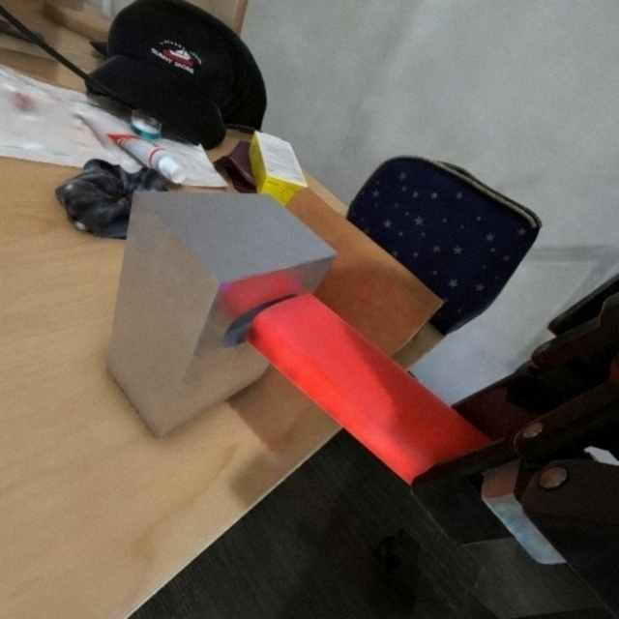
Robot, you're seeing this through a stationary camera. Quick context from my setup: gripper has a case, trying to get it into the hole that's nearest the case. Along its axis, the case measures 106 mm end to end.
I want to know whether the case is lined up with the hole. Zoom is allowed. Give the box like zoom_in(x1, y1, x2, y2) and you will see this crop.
zoom_in(170, 140, 540, 510)
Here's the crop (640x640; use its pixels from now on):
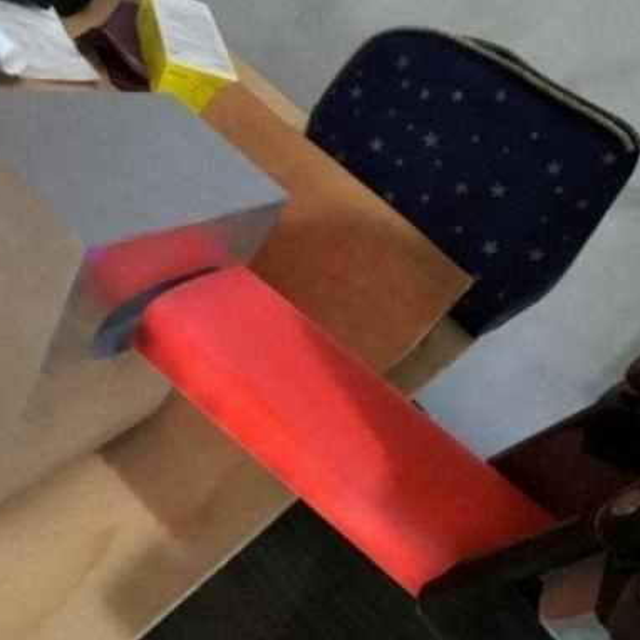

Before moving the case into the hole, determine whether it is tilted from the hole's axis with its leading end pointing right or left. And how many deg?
4.7° left

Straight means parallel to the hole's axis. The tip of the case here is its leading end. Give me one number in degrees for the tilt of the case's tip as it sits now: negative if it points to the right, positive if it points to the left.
+4.7°

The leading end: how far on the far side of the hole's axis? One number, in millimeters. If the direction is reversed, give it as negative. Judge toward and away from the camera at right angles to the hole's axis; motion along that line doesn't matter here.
+2.2

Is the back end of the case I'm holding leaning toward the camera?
Yes.

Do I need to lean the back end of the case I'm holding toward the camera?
No.

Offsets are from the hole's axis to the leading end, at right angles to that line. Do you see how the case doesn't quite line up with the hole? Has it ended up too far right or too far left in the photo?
It's ended up too far right.

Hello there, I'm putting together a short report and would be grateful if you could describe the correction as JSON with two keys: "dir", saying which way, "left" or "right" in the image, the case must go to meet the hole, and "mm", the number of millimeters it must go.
{"dir": "left", "mm": 6.5}

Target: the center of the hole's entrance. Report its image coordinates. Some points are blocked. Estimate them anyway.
[163, 309]

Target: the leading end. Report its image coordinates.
[194, 305]

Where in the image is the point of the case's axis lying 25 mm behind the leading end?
[267, 365]

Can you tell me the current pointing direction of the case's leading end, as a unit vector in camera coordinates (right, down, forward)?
[-0.73, -0.58, 0.36]

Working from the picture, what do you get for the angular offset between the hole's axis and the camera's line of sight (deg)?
69.3

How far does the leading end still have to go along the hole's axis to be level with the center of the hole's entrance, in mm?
4.2 mm

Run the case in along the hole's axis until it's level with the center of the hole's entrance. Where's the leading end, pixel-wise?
[184, 294]

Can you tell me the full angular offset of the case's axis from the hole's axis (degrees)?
7.2
